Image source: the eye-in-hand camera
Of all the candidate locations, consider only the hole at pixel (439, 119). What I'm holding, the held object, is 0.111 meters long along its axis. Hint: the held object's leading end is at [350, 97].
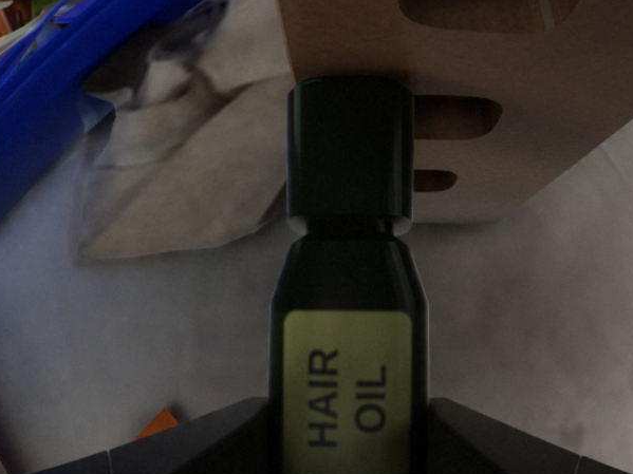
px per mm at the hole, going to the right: 4.7
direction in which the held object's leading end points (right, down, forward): [0.01, -0.99, 0.12]
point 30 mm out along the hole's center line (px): [446, 259]
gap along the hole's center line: 0.001 m
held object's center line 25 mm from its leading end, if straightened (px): [351, 227]
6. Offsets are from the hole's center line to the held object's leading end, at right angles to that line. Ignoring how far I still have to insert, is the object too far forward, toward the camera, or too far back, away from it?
It's too far forward.
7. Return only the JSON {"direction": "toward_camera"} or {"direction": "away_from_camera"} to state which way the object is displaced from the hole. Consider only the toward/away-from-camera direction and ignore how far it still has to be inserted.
{"direction": "toward_camera"}
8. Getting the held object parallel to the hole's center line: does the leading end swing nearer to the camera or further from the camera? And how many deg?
0°
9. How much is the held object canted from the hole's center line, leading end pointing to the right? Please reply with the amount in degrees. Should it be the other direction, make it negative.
+1
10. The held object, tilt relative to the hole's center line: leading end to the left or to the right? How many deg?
1° right
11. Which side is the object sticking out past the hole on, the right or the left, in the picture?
left
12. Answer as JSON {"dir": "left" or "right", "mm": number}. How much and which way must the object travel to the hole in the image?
{"dir": "right", "mm": 17}
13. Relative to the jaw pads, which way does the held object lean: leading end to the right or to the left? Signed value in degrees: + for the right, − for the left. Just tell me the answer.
0
